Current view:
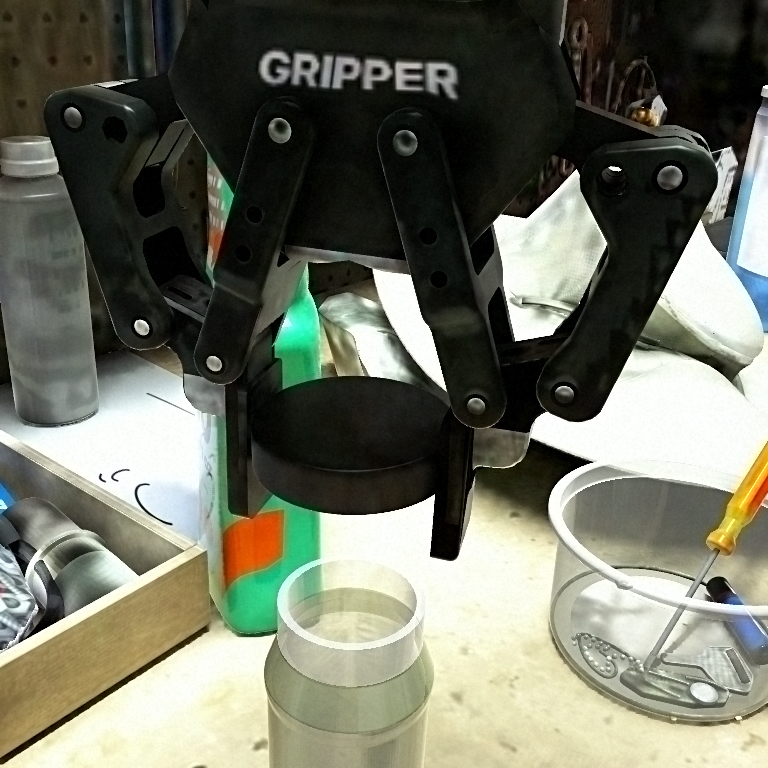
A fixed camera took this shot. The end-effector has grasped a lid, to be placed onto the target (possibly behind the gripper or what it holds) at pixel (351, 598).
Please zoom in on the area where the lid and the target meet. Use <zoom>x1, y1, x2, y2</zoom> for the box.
<zoom>160, 368, 560, 768</zoom>
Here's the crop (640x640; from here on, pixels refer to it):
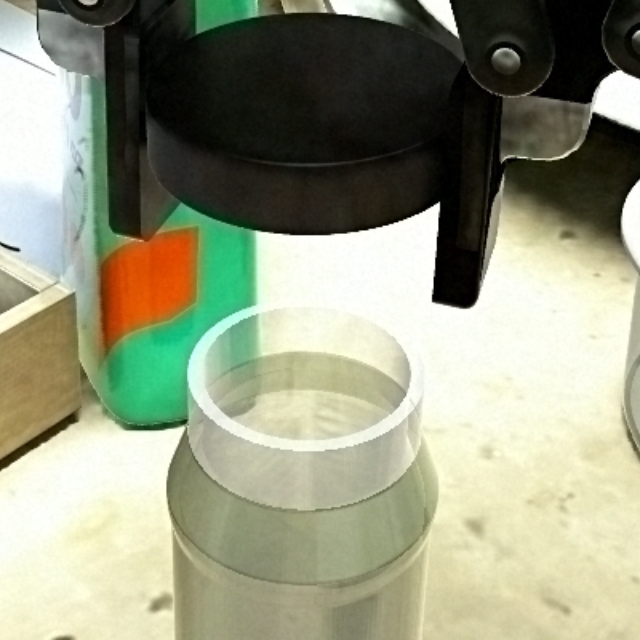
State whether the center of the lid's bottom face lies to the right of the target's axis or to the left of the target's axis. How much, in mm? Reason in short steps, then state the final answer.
Leading end at [310, 144], target at [307, 368]
Gap along the axis ≈ 44.9 mm
Pushed straight on, it lands at [303, 378]
Its miss has a component of 3.3 px left
Scale that way ≈ 5.92 px/mm
Offset = 3.3 / 5.92 = 0.6 mm
So: 0.6 mm left
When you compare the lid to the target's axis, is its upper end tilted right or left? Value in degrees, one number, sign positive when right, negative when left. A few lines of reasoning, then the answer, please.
Leading end at [310, 144]
10 mm back along its center line: [311, 87]
If it were straight, that would be at [312, 87]
The difference has a component of 1.6 px left
At about 6.6 px/mm, that's 1.6 / 6.6 = 0.2 mm
Its upper end leans asin(0.2 / 10) = 1° that way, so its leading end points right
So: -1
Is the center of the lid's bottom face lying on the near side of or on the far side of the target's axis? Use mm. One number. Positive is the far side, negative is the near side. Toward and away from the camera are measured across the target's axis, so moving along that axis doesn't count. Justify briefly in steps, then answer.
Leading end at [310, 144], target at [307, 368]
Gap along the axis ≈ 44.9 mm
Pushed straight on, it lands at [303, 378]
Its miss has a component of 10.2 px to the near side
Scale that way ≈ 3.81 px/mm
Offset = 10.2 / 3.81 = 2.7 mm
So: -2.7
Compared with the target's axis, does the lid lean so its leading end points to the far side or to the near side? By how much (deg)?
1° to the far side
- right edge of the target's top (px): [426, 371]
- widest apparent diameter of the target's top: 236 px
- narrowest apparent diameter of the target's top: 151 px
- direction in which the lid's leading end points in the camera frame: [-0.02, 0.90, 0.43]
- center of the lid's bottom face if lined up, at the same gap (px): [314, 136]
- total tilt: 2°
